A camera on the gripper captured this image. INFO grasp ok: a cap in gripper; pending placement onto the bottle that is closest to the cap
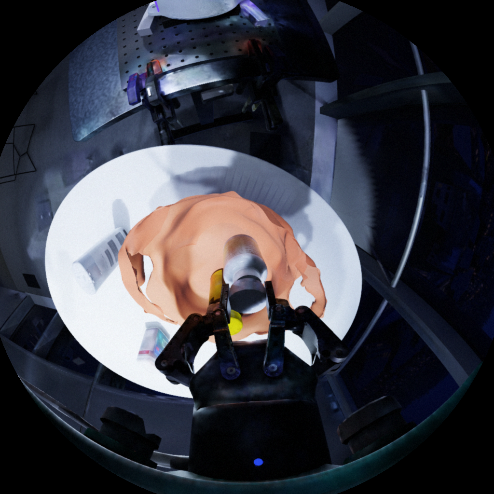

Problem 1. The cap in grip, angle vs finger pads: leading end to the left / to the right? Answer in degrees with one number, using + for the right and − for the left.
0
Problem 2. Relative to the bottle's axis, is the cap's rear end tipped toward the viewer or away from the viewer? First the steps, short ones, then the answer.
If it were straight, the cap would be seen about 40° from end-on
It's seen about 48° from end-on
Its rear end leans 48 - 40 = 8° away from the viewer, so its leading end points toward the viewer
So: Away
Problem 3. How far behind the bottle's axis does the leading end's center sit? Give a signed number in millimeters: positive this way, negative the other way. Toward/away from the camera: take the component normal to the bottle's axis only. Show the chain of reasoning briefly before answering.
Leading end at (247, 290), bottle at (248, 286)
Gap along the axis ≈ 14.0 mm
Pushed straight on, it lands at (245, 282)
Its miss has a component of 4.2 px toward the viewer
Scale that way ≈ 0.69 px/mm
Offset = 4.2 / 0.69 = 6.1 mm
So: -6.1
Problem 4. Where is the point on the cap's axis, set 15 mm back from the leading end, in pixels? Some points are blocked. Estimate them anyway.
(247, 301)
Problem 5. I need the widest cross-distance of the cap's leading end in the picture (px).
34 px
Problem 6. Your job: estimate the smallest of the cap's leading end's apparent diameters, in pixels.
23 px
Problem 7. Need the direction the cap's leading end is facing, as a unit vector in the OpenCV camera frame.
[-0.04, -0.56, 0.83]
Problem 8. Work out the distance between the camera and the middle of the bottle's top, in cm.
20.8 cm
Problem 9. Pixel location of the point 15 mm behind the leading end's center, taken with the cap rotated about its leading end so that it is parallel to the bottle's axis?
(249, 299)
